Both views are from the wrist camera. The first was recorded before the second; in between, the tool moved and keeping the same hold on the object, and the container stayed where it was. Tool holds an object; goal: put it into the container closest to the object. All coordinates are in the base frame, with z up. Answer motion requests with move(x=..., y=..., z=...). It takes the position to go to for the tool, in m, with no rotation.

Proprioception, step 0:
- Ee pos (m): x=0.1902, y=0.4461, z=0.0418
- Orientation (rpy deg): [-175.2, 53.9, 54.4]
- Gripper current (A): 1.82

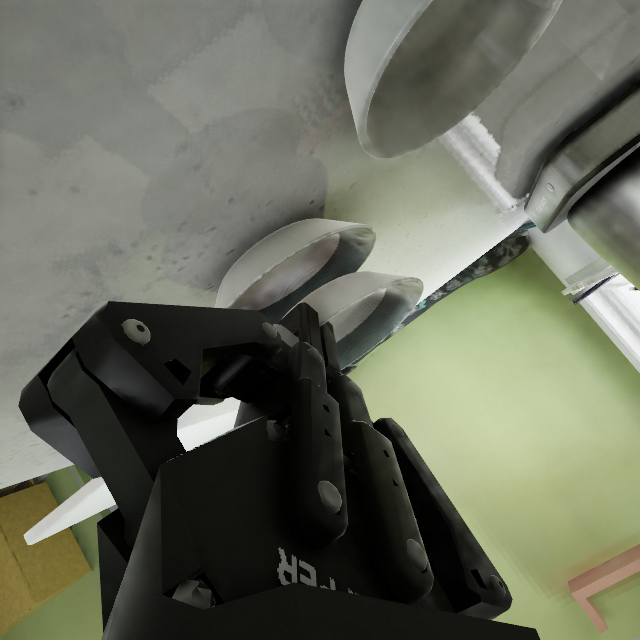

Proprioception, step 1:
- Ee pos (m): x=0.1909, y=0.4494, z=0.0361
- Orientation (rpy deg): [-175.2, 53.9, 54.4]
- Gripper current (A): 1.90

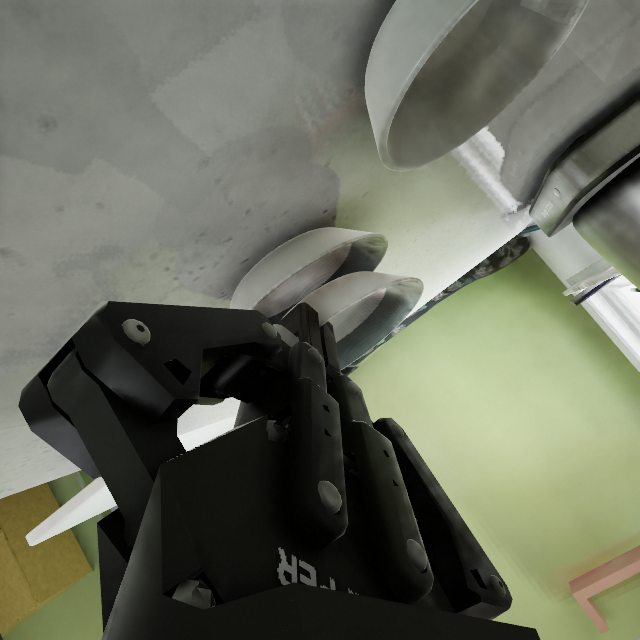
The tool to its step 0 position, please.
move(x=0.1902, y=0.4461, z=0.0418)
